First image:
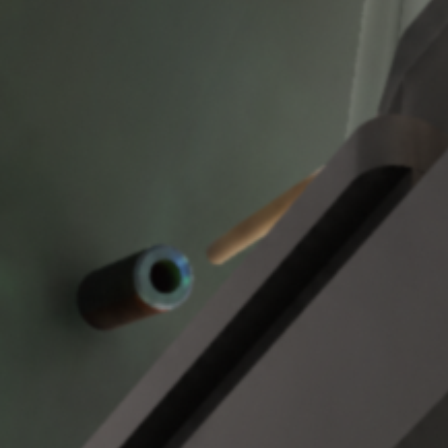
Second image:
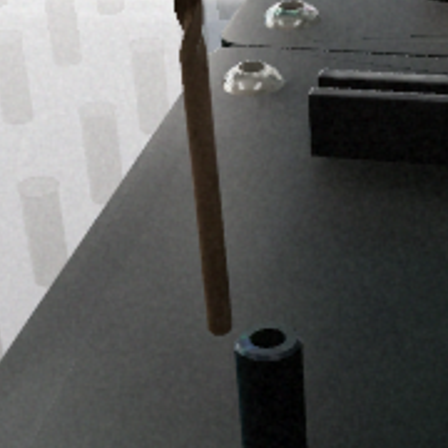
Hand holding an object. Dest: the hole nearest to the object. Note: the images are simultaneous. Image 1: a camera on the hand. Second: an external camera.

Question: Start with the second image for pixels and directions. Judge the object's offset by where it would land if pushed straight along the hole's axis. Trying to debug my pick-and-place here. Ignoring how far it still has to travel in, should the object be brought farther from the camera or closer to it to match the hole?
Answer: Farther

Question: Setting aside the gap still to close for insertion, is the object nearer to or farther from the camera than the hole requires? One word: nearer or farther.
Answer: nearer

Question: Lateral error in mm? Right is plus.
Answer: -4.3 mm

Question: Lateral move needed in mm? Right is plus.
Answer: 4.3 mm

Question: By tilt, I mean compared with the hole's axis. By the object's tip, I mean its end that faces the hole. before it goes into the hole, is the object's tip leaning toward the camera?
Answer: no

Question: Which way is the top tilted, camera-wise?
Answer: Toward the camera.
